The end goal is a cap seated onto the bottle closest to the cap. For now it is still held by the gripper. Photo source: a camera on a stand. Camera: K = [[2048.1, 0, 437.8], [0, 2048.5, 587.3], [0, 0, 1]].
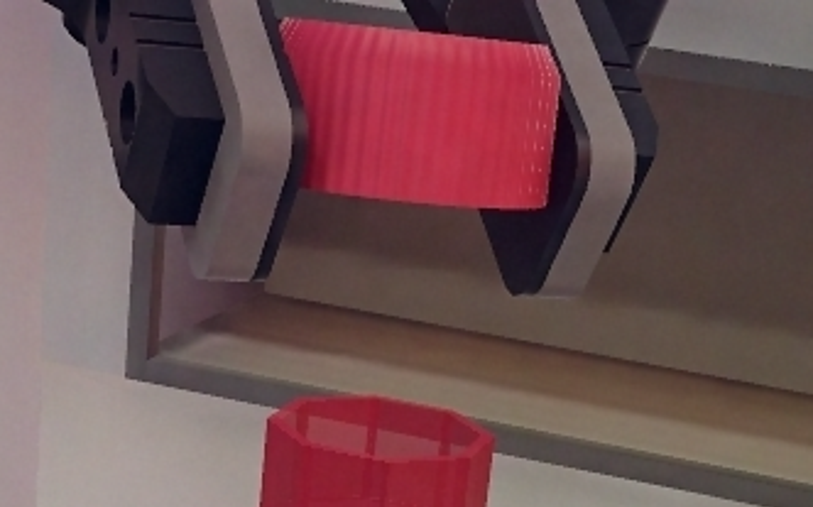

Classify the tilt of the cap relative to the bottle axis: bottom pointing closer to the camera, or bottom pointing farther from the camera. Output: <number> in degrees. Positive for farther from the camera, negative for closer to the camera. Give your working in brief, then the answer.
If it were straight, the cap would be seen about 80° from end-on
It's seen about 86° from end-on
Its tail end leans 86 - 80 = 6° farther from the camera, so its bottom points closer to the camera
=> -6
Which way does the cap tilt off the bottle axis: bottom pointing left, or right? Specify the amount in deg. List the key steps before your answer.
Bottom at (401, 190)
10 mm back along its center line: (410, 92)
If it were straight, that would be at (411, 92)
The difference has a component of 0.6 px left
At about 9.72 px/mm, that's 0.6 / 9.72 = 0.1 mm
Its tail end leans asin(0.1 / 10) = 1° that way, so its bottom points right
=> 1 deg right
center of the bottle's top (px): (381, 427)
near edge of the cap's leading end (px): (399, 200)
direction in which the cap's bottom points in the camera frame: [-0.10, 0.96, 0.25]
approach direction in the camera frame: [-0.11, 0.93, 0.36]
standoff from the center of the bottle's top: 26.3 mm
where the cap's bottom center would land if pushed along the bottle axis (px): (376, 430)
